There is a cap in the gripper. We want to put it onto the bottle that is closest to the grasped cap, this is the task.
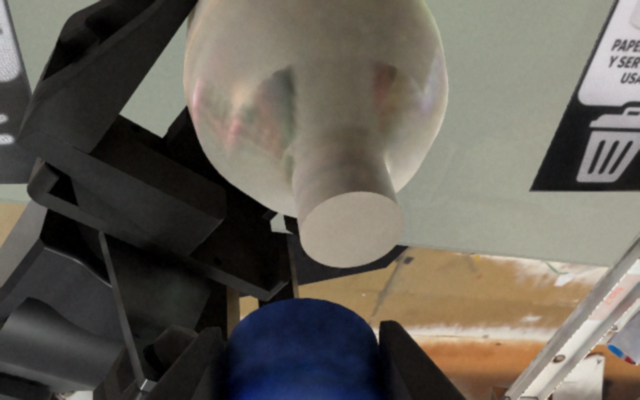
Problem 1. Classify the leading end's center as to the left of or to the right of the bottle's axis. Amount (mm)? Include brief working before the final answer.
Leading end at (302, 357), bottle at (352, 231)
Gap along the axis ≈ 31.8 mm
Pushed straight on, it lands at (286, 234)
Its miss has a component of 65.4 px to the left
Scale that way ≈ 4.44 px/mm
Offset = 65.4 / 4.44 = 14.7 mm
Final answer: Left, 14.7 mm

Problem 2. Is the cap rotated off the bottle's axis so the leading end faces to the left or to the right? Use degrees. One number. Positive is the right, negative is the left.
+4

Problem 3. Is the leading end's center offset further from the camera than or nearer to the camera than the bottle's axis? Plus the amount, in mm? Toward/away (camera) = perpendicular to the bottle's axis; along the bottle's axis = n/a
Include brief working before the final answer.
Leading end at (302, 357), bottle at (352, 231)
Gap along the axis ≈ 31.8 mm
Pushed straight on, it lands at (286, 234)
Its miss has a component of 9.5 px nearer to the camera
Scale that way ≈ 3.11 px/mm
Offset = 9.5 / 3.11 = 3.1 mm
Final answer: Nearer, 3.1 mm

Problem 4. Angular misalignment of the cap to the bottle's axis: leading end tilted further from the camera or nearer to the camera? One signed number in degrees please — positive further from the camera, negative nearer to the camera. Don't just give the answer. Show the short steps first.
If it were straight, the cap would be seen about 57° from end-on
It's seen about 46° from end-on
Its rear end leans 57 - 46 = 11° nearer to the camera, so its leading end points further from the camera
Final answer: +11
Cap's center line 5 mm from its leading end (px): (302, 378)
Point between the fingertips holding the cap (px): (301, 349)
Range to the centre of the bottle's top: 13.4 cm
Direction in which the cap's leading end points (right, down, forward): [-0.04, -0.51, 0.86]
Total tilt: 12°
